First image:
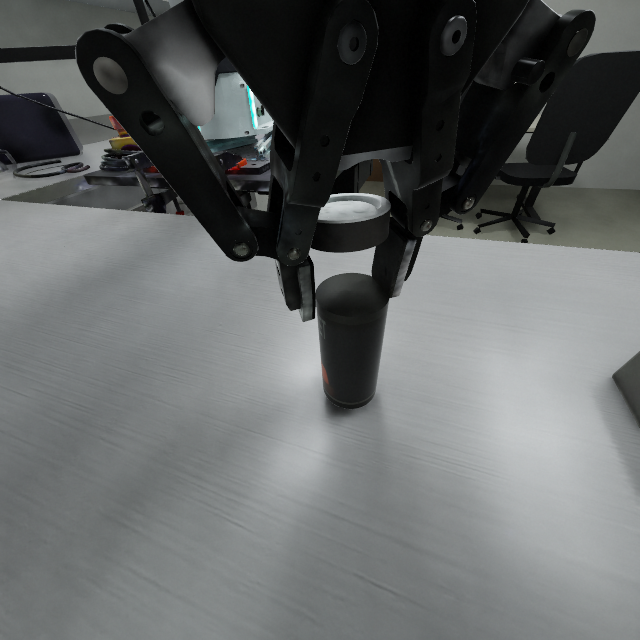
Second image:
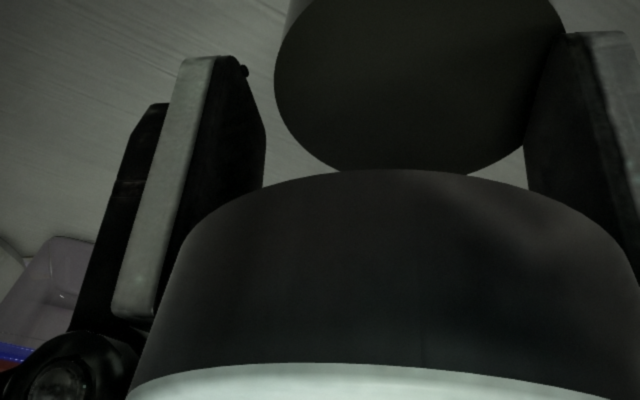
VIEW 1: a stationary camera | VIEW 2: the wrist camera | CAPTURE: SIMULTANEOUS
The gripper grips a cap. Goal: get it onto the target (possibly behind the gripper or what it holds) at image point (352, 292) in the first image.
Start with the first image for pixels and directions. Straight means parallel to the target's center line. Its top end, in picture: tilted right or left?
left

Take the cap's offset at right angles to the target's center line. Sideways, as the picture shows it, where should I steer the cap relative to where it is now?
Further right

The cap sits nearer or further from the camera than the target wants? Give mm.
Further, 1.3 mm.

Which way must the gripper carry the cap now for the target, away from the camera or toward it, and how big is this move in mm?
Toward the camera, 1.3 mm.

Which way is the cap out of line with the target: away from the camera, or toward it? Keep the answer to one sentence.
It is out of line away from the camera.

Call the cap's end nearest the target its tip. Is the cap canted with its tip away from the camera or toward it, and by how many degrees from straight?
Tip toward the camera, 3°
